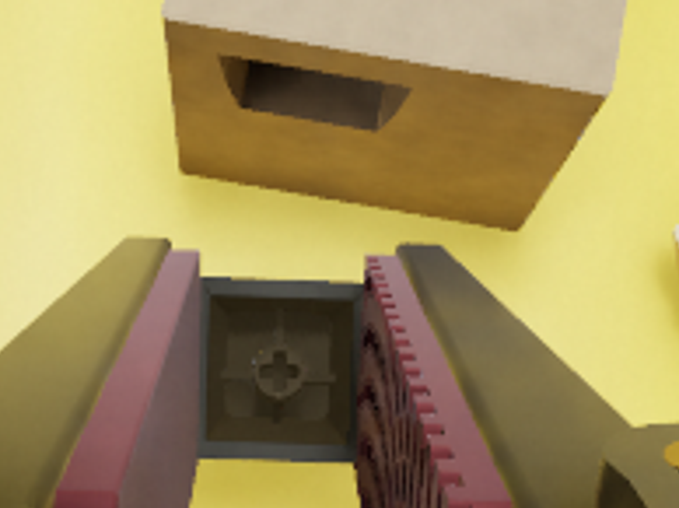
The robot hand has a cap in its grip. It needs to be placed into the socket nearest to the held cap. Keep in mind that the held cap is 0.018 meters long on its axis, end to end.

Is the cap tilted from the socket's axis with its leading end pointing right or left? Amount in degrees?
left, 8 deg
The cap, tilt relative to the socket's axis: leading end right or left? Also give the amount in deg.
left, 8 deg
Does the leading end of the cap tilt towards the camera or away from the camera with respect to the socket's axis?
towards
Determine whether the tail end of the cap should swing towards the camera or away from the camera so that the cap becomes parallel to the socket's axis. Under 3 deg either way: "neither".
towards
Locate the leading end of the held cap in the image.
(281, 287)
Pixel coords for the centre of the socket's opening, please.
(311, 96)
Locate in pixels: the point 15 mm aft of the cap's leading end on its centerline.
(276, 433)
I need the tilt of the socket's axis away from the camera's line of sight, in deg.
65 deg
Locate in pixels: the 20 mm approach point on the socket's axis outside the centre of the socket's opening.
(279, 282)
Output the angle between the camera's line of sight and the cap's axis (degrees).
78 deg
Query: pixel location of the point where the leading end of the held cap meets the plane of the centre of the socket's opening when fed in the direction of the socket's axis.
(315, 94)
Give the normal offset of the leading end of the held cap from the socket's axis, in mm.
1 mm
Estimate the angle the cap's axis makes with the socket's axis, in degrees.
9 deg
